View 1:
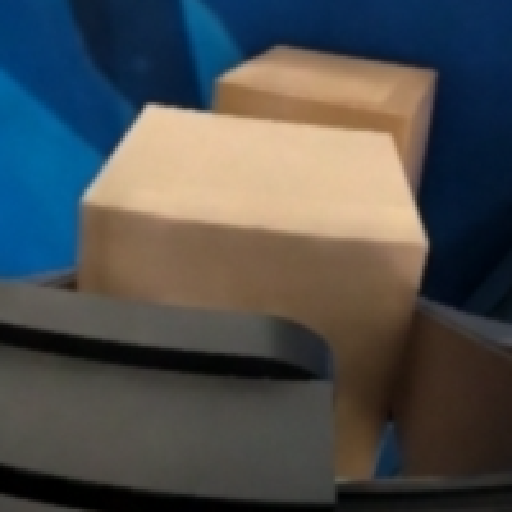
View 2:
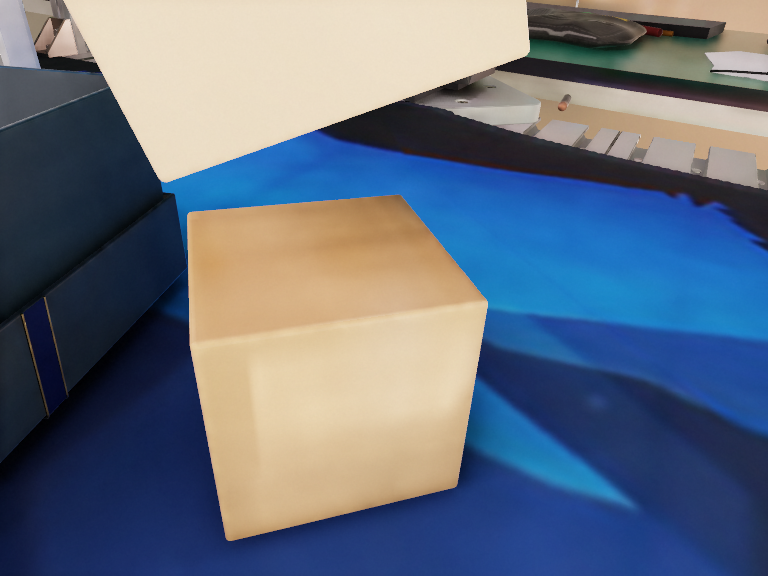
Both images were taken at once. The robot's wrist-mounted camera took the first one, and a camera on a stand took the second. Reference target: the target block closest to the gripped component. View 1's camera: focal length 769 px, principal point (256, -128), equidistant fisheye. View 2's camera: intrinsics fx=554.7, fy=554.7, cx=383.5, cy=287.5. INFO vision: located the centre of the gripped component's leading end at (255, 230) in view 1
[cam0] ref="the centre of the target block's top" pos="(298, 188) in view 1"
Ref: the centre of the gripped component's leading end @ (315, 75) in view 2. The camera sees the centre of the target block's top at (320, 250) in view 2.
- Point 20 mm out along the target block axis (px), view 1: (276, 213)
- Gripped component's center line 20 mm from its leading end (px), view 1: (249, 268)
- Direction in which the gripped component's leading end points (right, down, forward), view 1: [0.06, 0.01, 1.00]
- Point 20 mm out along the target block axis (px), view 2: (318, 169)
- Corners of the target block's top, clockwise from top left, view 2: (185, 210), (401, 192), (492, 301), (188, 345)
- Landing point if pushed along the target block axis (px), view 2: (320, 258)
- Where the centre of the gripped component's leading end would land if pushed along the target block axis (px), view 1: (302, 178)
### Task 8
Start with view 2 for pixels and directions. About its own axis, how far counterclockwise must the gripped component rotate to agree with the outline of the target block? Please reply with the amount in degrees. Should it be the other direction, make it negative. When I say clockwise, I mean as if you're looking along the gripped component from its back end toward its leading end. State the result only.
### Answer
0
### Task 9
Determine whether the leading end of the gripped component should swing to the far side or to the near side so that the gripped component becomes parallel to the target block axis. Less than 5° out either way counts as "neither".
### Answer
neither
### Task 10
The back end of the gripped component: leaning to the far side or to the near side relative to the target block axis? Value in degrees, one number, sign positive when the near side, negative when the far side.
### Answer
3
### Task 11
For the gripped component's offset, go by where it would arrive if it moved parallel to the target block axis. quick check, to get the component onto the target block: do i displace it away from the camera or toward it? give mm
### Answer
away from the camera, 3.6 mm
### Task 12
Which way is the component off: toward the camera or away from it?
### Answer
Toward the camera, 3.6 mm.
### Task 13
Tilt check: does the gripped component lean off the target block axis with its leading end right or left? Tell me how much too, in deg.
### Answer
16° right
